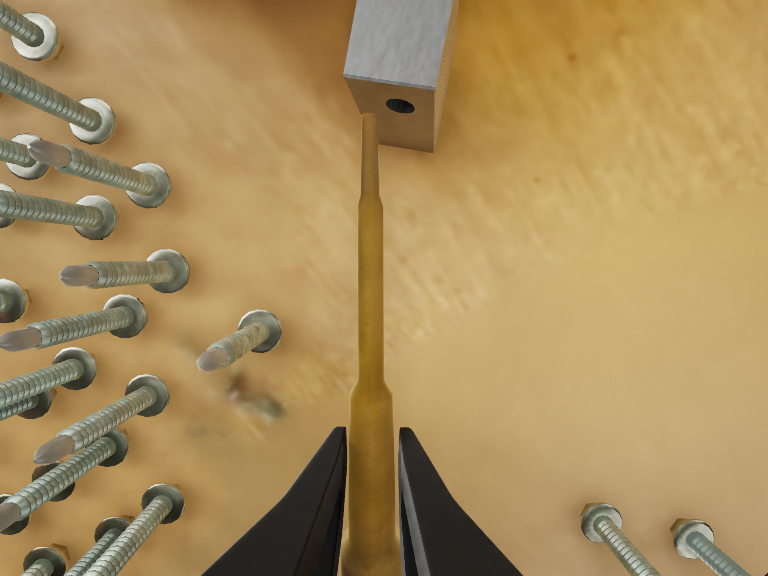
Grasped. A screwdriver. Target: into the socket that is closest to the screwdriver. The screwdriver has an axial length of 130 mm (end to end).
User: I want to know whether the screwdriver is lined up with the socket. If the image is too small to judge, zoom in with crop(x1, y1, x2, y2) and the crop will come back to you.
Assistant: crop(220, 0, 500, 280)
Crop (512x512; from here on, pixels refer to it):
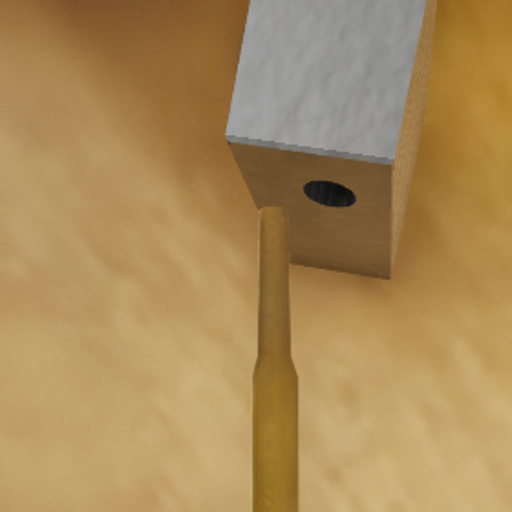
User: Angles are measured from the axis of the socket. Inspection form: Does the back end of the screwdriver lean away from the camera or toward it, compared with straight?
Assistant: The back end leans 5° away from the camera.
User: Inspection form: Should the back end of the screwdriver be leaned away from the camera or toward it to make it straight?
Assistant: The back end should be leaned 5° toward the camera.
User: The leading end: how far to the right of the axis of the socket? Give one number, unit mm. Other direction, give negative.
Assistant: -6
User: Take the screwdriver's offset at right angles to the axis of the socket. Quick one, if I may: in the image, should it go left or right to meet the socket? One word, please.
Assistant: right
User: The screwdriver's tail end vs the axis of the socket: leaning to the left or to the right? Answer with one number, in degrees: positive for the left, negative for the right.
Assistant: -12
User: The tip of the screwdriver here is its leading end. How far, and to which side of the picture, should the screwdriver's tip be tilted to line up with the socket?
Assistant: 12° to the right
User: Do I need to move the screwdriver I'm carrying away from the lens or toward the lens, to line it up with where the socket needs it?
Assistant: I need to move it away from the lens.
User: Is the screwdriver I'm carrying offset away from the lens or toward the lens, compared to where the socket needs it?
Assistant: It's offset toward the lens.
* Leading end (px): [273, 210]
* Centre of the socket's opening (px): [329, 194]
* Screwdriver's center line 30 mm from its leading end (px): [275, 461]
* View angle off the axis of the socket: 68°
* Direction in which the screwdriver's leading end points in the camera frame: [0.00, -0.98, -0.18]
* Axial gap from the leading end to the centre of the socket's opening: 5 mm
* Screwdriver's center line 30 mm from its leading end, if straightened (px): [226, 457]
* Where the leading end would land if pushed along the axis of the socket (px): [282, 164]
